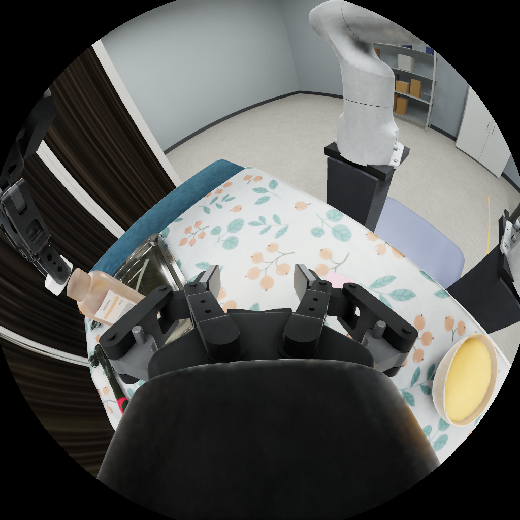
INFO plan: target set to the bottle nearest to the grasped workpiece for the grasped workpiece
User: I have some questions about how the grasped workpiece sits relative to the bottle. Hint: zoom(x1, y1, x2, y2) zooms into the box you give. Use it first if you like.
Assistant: zoom(30, 230, 130, 330)
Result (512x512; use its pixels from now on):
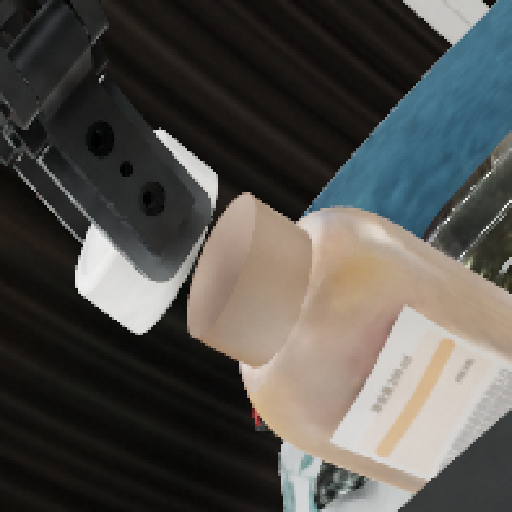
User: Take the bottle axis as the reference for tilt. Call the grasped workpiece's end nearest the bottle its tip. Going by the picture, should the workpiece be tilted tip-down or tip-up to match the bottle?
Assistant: tip-up
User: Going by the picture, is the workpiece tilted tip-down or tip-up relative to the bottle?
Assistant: tip-down
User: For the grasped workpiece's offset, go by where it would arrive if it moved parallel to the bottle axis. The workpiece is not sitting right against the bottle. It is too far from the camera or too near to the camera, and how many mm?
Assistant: Too near to the camera, by 5.6 mm.
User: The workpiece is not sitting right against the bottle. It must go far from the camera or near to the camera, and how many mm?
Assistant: Far from the camera, by 5.6 mm.
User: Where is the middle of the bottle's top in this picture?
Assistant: (219, 263)
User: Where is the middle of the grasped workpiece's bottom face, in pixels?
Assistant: (172, 251)
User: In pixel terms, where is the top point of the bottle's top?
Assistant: (249, 192)
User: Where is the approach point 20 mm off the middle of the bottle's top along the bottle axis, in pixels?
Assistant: (154, 223)
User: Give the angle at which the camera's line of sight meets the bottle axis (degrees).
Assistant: 71.9
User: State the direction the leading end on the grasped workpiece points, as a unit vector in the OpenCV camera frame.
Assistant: [0.21, 0.56, 0.80]
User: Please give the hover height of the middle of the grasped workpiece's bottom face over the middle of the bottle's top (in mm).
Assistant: 14.4
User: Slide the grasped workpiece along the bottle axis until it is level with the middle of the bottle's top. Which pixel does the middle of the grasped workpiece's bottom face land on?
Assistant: (220, 279)
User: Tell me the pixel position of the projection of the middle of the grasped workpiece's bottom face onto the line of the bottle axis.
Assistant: (172, 235)
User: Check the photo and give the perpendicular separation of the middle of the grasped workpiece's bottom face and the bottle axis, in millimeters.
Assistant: 6.4
